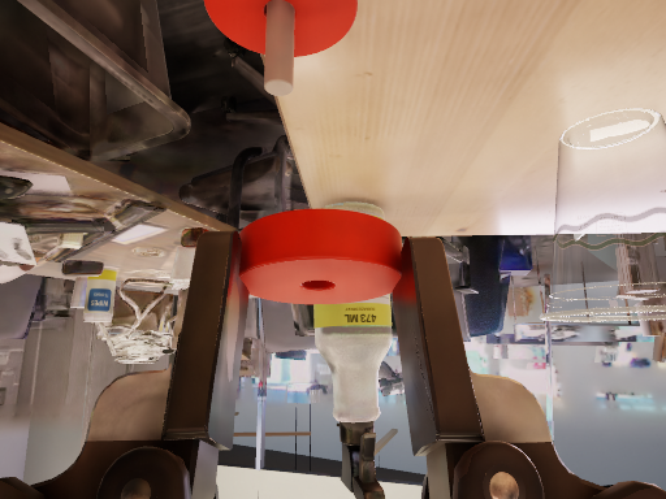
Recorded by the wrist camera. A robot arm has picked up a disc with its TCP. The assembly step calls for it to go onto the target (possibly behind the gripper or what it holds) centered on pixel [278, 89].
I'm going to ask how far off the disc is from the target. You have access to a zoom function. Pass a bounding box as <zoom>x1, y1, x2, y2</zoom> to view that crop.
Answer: <zoom>150, 30, 460, 340</zoom>
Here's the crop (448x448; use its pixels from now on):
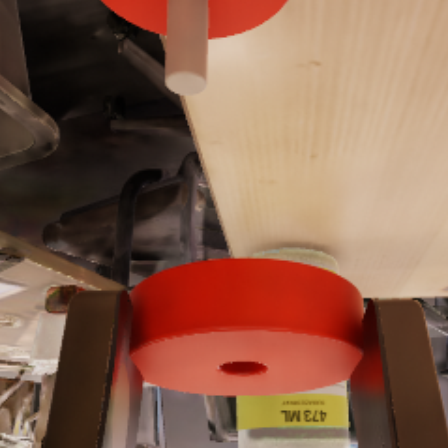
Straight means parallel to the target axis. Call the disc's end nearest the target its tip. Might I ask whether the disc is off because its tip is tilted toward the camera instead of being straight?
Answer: No
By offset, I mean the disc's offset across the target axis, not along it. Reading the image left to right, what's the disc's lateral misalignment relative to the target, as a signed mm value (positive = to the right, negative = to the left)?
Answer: +9.9 mm
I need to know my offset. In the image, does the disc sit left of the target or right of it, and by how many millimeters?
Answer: Right of it, 9.9 mm
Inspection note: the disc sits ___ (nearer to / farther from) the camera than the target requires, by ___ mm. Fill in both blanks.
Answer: Farther from, 4.0 mm
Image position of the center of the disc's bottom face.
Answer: [245, 306]
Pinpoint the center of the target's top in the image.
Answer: [186, 85]
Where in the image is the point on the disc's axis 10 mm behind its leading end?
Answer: [246, 367]
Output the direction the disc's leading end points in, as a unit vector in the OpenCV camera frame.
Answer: [-0.02, -0.94, 0.35]
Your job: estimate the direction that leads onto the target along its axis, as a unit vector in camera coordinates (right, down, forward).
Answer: [-0.01, -0.98, 0.21]
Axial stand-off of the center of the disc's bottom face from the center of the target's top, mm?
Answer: 35.9 mm
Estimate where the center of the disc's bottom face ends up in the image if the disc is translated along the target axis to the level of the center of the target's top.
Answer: [245, 100]
